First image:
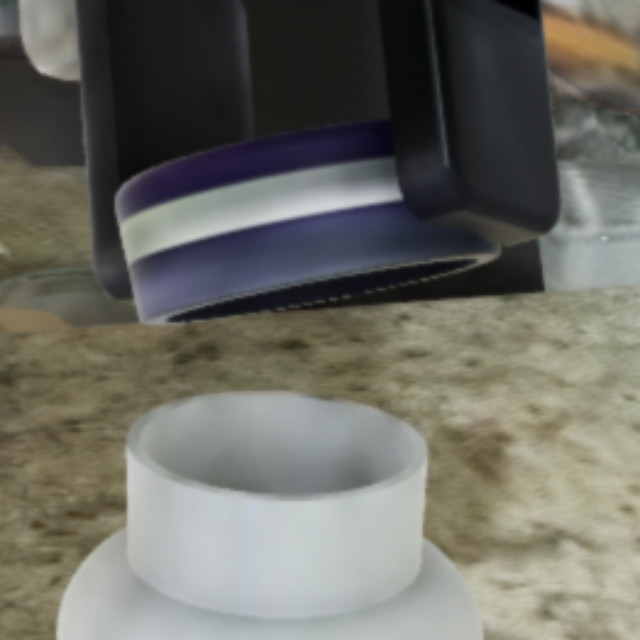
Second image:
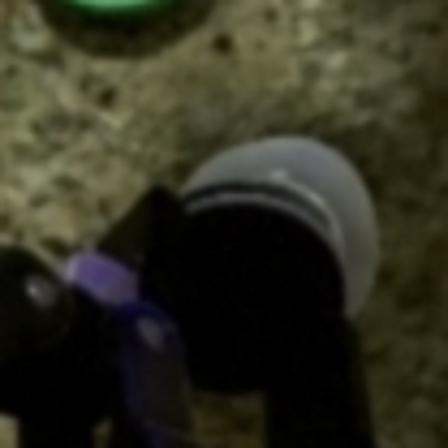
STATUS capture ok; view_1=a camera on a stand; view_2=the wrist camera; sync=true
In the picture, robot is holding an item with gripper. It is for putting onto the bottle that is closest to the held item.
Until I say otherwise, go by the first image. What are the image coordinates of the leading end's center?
[323, 291]
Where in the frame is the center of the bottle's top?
[279, 441]
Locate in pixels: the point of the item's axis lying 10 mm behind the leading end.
[303, 198]
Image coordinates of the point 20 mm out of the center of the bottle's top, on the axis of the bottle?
[283, 268]
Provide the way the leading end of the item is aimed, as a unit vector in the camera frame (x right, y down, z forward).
[0.19, 0.97, 0.18]
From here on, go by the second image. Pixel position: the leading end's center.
[231, 273]
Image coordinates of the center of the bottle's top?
[261, 261]
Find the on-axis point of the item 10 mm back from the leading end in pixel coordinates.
[238, 299]
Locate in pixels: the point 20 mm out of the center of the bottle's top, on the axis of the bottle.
[252, 276]
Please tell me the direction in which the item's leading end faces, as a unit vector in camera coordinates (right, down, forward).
[-0.10, -0.25, 0.96]
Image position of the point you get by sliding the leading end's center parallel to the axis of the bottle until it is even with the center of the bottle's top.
[241, 261]
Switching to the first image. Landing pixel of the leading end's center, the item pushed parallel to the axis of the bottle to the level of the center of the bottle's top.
[317, 443]
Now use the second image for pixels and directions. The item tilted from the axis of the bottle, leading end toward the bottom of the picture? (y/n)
No
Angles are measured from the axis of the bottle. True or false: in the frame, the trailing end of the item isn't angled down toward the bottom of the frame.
False
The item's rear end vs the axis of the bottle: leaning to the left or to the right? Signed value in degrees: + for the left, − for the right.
-13
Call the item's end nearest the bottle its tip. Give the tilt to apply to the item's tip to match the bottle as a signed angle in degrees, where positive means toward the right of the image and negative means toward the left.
+13°
